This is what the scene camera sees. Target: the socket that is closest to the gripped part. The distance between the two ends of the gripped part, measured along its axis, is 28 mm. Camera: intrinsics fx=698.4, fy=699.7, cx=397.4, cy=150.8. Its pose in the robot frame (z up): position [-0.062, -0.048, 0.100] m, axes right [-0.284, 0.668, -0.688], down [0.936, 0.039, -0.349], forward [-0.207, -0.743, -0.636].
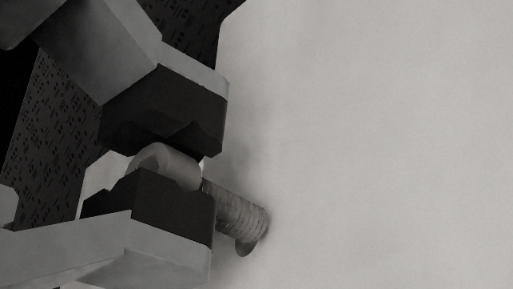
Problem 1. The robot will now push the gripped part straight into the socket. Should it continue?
No. Tilt the gripped part's tail end 4.8° toward the bottom of the picture and 8.6° further from the camera, pivoting on its leading end. Move the gripped part 2.5 mm toward the bottom of the picture and 4.4 mm further from the camera. Then guide it straight in.

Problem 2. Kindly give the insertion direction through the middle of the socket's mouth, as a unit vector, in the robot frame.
[0.00, 0.00, -1.00]

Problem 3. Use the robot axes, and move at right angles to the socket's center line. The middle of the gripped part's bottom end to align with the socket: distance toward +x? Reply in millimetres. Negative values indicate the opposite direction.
+2.3

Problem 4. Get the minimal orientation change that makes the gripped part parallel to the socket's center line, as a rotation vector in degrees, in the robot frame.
[9, 4, 0]

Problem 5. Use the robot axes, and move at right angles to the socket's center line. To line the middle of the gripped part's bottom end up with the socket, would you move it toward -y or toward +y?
-y
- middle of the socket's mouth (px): (247, 235)
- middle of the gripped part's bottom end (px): (253, 225)
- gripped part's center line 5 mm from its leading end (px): (236, 217)
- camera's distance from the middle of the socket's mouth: 15.6 cm
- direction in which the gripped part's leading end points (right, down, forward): [0.55, 0.41, 0.72]
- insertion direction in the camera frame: [0.69, 0.35, 0.64]
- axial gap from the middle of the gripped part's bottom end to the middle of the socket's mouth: 2.2 mm
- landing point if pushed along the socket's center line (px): (261, 228)
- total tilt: 9.8°
